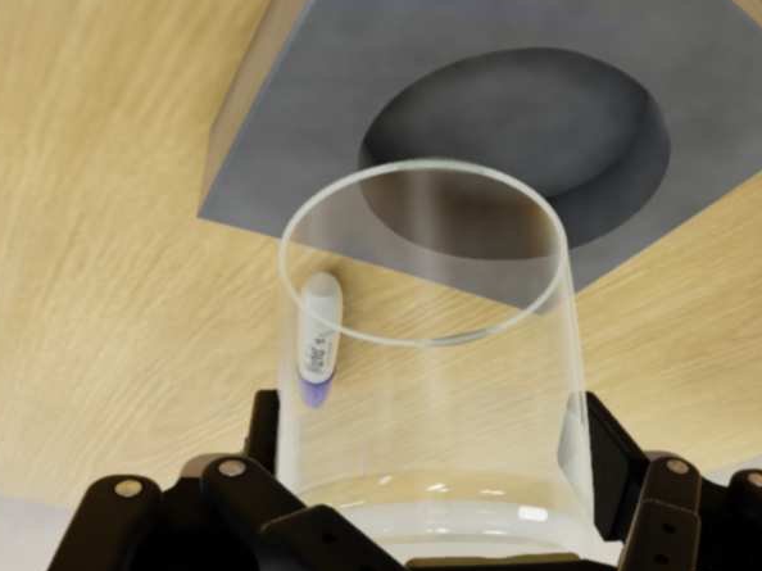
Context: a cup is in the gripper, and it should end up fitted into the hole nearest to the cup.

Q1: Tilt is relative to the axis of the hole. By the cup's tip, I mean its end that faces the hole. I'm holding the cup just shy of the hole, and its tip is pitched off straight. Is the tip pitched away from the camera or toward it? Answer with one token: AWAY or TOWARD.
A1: AWAY
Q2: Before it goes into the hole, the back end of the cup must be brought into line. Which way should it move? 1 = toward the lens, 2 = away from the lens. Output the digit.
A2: 2
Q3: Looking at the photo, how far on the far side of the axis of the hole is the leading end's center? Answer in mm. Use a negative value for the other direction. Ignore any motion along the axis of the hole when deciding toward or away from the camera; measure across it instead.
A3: 18.9
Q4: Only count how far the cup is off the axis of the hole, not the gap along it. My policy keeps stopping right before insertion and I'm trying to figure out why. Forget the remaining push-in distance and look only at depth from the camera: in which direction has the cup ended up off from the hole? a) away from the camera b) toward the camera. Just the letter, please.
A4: a
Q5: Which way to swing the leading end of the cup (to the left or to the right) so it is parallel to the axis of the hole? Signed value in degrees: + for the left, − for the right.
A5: -1
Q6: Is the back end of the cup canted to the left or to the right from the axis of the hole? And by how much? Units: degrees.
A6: 1 degree right
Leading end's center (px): (424, 263)
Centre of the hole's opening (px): (518, 173)
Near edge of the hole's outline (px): (512, 47)
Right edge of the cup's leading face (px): (569, 248)
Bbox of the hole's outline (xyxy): [357, 47, 670, 260]
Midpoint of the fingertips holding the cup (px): (422, 407)
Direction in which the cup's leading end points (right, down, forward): [0.06, -0.88, 0.47]
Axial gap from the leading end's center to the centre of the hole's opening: 13.7 mm
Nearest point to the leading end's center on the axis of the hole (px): (526, 213)
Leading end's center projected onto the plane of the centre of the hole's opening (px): (422, 224)
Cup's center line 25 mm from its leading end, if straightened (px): (429, 342)
